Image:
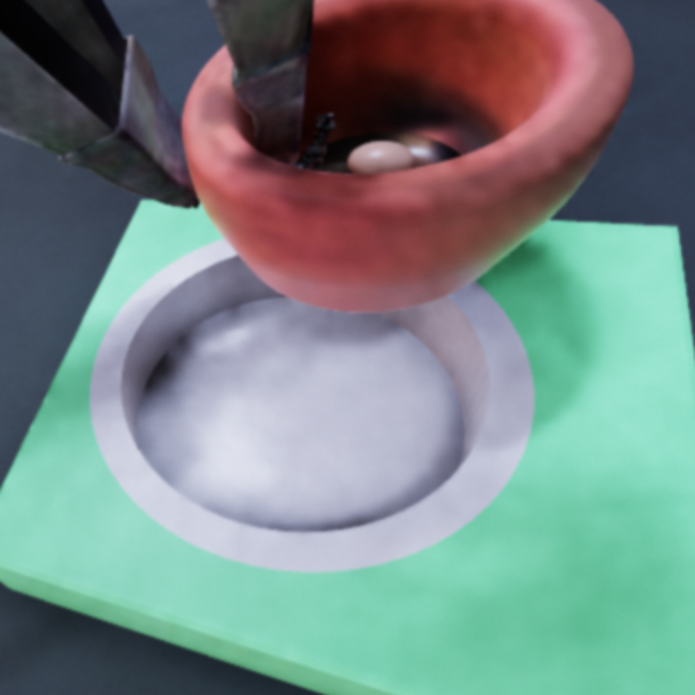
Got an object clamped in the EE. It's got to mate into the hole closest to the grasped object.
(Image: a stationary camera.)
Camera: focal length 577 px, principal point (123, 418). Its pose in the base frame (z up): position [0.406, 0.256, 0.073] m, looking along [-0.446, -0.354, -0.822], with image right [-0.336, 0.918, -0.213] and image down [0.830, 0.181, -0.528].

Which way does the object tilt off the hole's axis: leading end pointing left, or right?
right
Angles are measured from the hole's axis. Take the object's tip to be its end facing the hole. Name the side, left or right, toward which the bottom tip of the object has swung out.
right
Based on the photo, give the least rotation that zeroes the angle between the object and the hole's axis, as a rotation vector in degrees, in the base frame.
[-2, -1, 0]
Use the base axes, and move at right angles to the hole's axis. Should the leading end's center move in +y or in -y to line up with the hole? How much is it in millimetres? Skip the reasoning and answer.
-y, 9 mm
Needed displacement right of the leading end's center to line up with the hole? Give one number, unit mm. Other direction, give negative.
-12
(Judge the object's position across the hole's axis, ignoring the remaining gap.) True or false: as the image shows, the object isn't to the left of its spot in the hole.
True
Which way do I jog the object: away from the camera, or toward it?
toward
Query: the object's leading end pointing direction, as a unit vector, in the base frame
[-0.02, 0.04, -1.00]
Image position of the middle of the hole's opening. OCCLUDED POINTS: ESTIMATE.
(290, 366)
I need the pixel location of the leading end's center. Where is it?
(366, 219)
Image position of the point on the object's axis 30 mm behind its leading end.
(381, 80)
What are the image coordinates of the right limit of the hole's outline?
(490, 381)
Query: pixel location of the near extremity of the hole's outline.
(267, 529)
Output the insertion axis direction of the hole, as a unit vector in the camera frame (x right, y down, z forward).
[0.21, 0.53, 0.82]
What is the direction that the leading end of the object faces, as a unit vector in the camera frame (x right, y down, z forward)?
[0.26, 0.51, 0.82]
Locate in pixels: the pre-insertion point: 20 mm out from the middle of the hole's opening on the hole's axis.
(293, 299)
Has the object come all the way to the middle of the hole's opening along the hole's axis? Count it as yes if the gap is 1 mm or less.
no
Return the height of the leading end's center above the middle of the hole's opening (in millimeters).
10 mm
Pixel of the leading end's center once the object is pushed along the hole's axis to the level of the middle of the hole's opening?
(360, 255)
